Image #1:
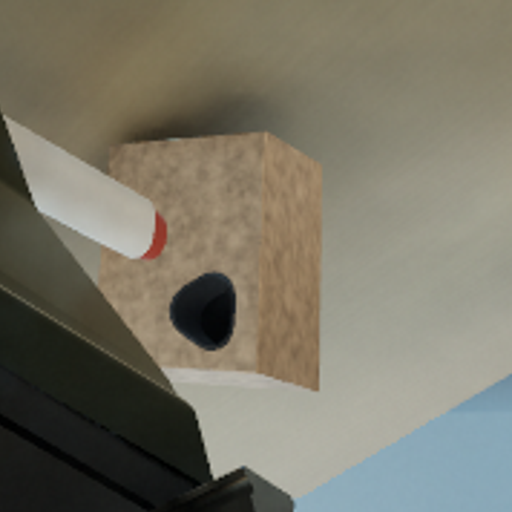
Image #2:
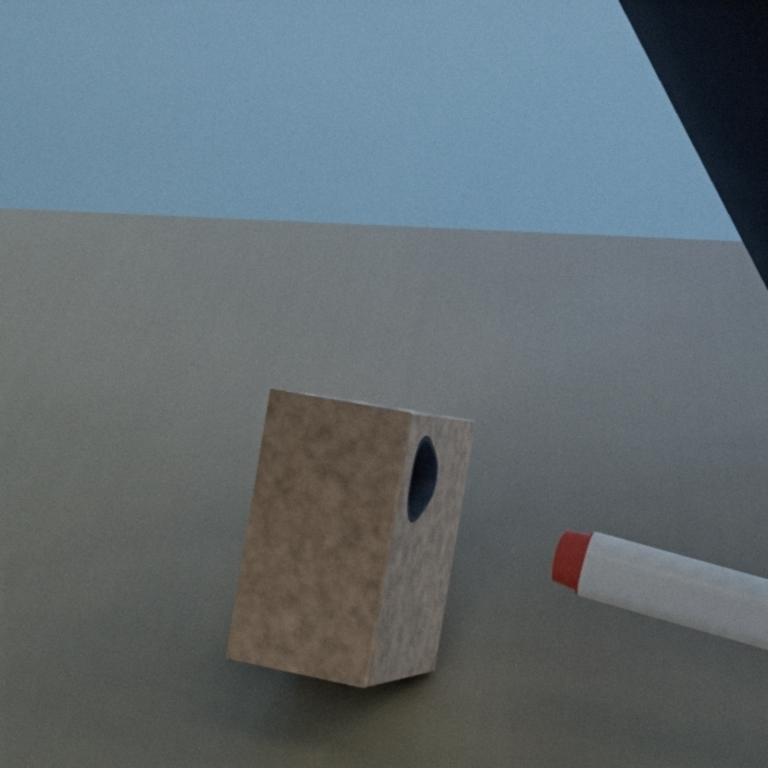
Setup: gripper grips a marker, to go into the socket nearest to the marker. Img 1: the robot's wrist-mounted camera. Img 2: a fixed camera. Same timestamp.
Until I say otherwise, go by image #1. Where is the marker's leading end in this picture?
x=149, y=237
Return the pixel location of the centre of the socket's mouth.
x=204, y=310
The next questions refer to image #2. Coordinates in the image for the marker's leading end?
x=557, y=554
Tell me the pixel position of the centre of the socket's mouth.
x=422, y=479
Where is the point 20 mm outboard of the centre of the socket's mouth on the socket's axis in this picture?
x=519, y=496
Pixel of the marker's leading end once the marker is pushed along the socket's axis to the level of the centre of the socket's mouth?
x=408, y=526
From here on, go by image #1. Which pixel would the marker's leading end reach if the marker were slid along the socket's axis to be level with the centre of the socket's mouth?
x=222, y=268
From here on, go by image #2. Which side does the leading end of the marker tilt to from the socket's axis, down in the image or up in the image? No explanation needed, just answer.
Up
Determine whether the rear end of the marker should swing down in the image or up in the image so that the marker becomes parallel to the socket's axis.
Up
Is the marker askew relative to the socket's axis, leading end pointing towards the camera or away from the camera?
Towards
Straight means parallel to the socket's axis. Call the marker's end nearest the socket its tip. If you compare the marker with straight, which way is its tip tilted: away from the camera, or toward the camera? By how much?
Toward the camera, 3 degrees
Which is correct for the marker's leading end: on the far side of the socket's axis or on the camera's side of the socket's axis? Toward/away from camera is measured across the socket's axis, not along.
Camera's side
